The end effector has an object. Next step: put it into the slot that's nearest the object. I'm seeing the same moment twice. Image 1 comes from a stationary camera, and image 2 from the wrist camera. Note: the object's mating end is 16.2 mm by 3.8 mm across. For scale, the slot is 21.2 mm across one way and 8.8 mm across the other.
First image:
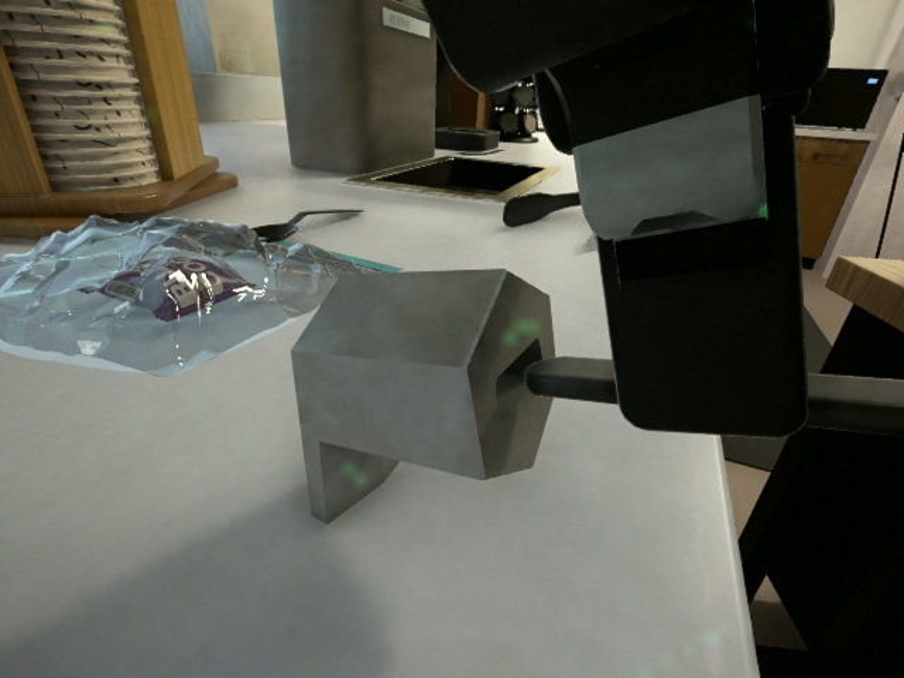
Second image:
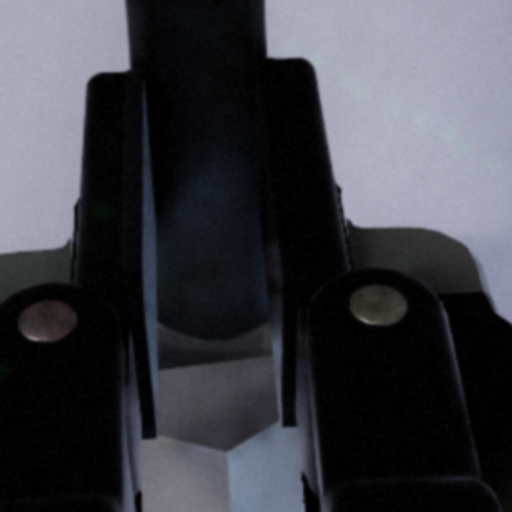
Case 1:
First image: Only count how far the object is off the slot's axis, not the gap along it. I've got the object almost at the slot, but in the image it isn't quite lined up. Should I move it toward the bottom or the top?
bottom
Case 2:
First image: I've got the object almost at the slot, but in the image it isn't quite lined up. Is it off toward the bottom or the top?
top
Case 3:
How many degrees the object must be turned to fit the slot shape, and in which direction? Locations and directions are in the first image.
11° counterclockwise
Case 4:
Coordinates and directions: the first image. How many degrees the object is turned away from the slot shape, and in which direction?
11° clockwise
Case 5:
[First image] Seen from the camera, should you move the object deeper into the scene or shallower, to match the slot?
Deeper
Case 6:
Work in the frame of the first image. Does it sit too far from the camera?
No.
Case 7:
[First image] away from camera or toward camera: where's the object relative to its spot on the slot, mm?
toward camera, 2 mm
